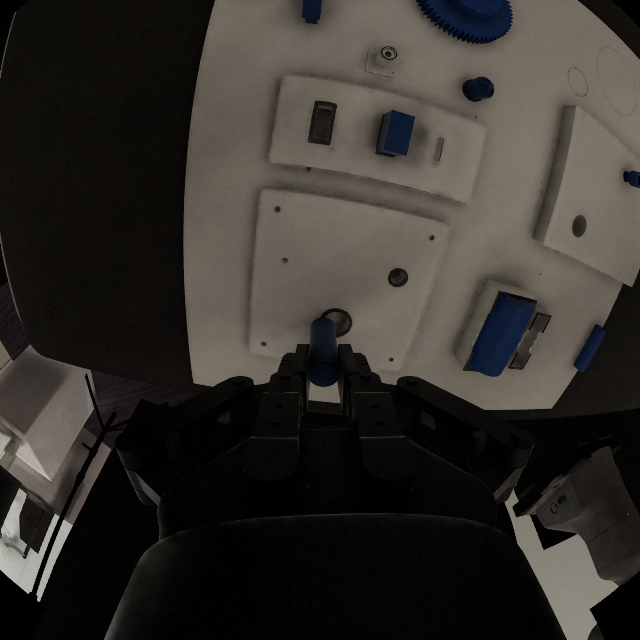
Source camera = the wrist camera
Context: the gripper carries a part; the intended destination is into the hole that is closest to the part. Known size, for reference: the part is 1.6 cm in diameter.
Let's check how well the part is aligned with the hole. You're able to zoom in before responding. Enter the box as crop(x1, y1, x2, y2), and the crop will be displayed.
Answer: crop(250, 290, 380, 420)
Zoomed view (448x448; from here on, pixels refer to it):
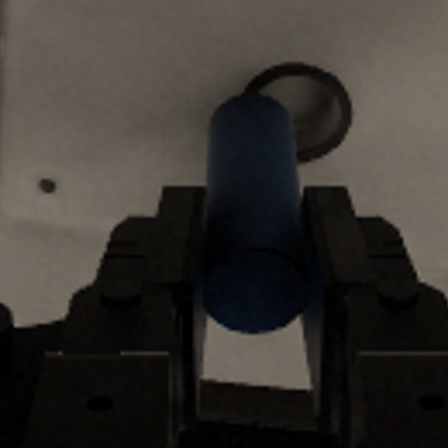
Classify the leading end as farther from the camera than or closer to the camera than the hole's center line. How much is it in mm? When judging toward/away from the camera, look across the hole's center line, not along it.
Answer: 1.7 mm farther
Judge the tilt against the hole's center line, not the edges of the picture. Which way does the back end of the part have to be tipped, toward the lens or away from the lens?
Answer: Away from the lens
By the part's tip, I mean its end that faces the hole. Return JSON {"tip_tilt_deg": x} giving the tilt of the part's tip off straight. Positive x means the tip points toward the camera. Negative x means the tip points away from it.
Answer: {"tip_tilt_deg": -4}
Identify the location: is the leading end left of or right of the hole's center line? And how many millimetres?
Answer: 8.4 mm left
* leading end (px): [250, 130]
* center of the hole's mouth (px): [294, 115]
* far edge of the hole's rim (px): [297, 154]
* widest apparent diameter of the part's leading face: 86 px
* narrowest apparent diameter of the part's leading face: 75 px
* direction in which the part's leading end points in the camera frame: [0.00, -0.45, 0.89]
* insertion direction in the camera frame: [-0.01, -0.51, 0.86]
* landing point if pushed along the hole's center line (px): [250, 126]
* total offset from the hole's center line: 8.5 mm
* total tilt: 4°
